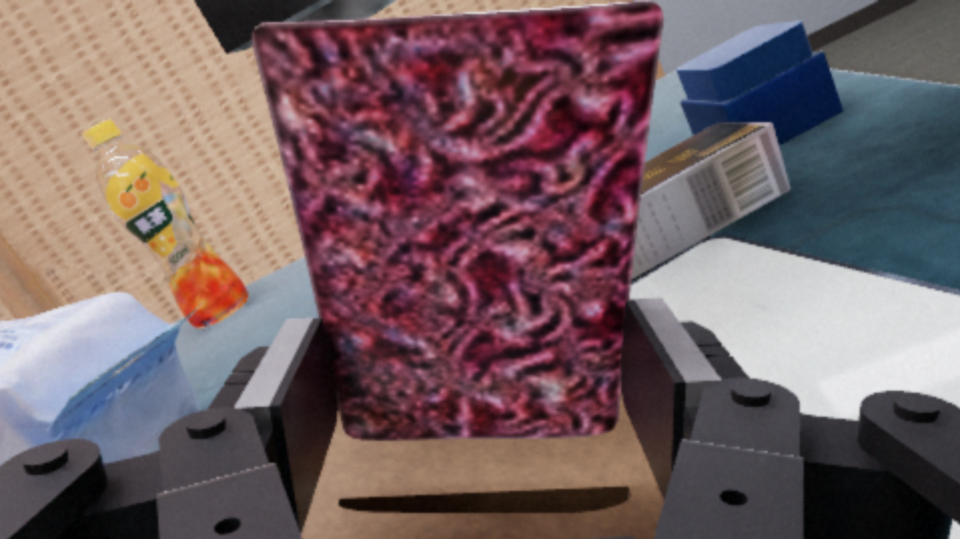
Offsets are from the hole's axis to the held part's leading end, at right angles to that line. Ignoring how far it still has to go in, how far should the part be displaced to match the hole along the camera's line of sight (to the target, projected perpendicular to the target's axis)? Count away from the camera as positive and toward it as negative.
-8.7 mm

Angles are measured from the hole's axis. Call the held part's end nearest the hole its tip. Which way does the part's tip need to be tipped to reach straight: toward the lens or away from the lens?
Toward the lens, by 8.2°.

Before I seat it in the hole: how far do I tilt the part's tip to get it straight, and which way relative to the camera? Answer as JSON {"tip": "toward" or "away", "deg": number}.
{"tip": "toward", "deg": 8.2}

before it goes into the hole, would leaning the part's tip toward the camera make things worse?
no
